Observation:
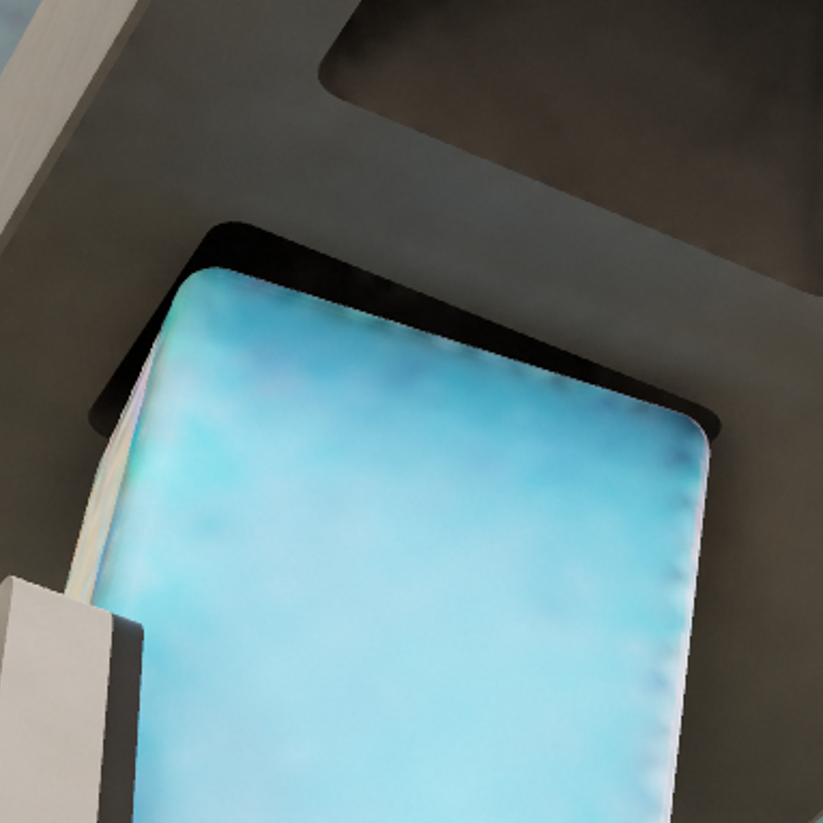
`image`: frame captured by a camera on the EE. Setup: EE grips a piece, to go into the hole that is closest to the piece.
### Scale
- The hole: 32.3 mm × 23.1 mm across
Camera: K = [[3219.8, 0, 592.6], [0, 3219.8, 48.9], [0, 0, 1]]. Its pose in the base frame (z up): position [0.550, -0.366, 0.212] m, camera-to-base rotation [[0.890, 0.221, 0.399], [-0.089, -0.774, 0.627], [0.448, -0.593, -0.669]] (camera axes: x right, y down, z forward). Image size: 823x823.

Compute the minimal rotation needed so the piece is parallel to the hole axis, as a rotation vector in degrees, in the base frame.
[-2, 0, 0]

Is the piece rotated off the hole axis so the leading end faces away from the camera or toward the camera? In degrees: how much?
toward, 1.6 degrees

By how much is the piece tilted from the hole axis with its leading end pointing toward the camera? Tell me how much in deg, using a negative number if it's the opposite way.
1.6

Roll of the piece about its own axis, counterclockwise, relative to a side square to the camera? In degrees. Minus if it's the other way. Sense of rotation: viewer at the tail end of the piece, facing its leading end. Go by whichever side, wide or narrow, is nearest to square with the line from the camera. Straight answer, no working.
-11.5

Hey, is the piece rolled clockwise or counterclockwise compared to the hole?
counterclockwise

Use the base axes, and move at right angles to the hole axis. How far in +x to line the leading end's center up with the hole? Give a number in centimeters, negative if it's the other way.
-0.02

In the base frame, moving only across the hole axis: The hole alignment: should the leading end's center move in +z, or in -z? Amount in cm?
-z, 0.02 cm
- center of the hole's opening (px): [399, 422]
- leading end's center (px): [402, 434]
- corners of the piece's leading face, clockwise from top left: [195, 244], [720, 411], [586, 602], [100, 455]
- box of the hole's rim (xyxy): [78, 212, 733, 608]
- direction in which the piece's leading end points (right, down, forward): [0.11, -0.73, 0.68]

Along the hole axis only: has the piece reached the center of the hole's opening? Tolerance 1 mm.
yes
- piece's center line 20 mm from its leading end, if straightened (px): [348, 726]
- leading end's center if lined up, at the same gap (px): [397, 435]
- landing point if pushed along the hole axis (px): [404, 421]
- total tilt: 1.6 degrees
